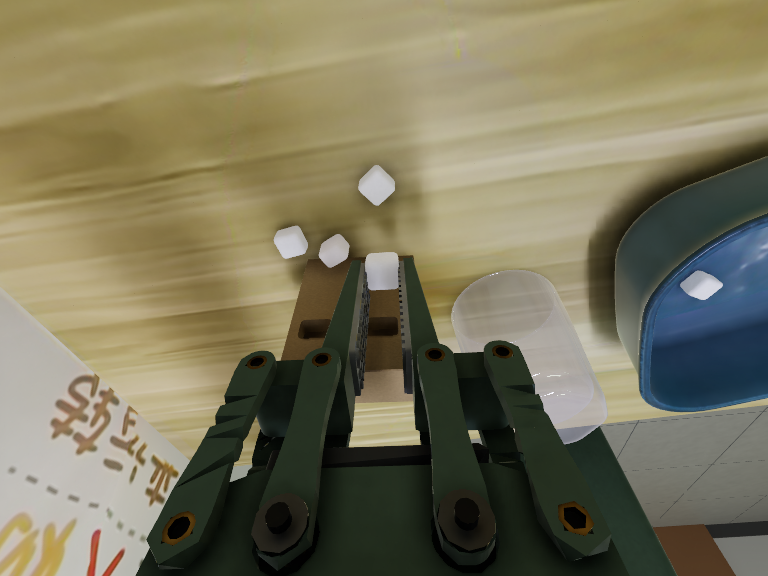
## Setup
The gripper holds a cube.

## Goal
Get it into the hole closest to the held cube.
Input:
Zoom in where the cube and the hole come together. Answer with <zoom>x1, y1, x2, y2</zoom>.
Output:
<zoom>330, 220, 470, 360</zoom>
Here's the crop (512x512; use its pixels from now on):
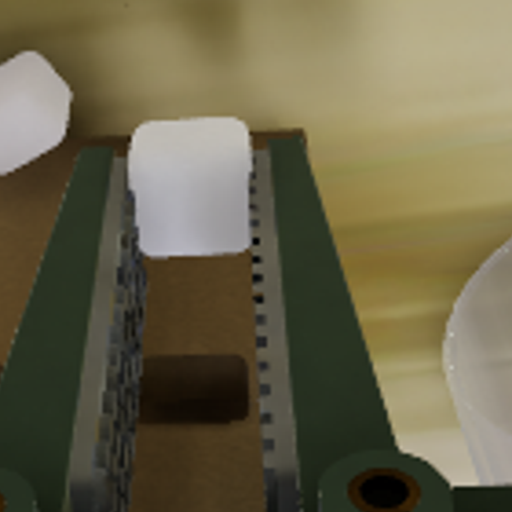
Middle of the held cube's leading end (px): x=196, y=239
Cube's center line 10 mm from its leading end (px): x=191, y=175
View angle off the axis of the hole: 44 degrees
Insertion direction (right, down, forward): [0.04, 0.77, 0.64]
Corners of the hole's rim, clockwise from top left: x=131, y=357, x=247, y=352, x=251, y=421, x=129, y=426
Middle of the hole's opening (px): x=189, y=388

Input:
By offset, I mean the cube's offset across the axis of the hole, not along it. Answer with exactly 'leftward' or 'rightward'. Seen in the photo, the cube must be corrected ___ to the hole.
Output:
leftward

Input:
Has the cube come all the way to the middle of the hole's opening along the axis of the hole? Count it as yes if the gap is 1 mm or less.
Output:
No

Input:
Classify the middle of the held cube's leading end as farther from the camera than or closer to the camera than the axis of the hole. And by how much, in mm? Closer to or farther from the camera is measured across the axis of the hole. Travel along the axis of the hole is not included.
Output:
7 mm farther

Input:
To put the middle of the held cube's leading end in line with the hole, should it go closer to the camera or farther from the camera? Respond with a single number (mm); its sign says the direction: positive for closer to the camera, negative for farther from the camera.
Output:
7
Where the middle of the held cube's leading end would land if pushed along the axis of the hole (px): x=202, y=355

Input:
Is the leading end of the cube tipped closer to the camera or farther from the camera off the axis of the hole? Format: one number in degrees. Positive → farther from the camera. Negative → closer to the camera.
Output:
-9
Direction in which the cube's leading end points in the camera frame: [0.07, 0.86, 0.50]
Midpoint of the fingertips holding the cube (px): x=195, y=228

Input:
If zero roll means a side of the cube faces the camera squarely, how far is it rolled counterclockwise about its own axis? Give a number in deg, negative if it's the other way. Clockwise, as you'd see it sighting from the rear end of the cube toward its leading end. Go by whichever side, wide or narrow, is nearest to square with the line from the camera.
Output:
-3
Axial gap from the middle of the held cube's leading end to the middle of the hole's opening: 23 mm

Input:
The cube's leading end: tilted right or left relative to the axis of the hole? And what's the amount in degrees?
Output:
1 degree right
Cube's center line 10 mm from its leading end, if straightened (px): x=193, y=181
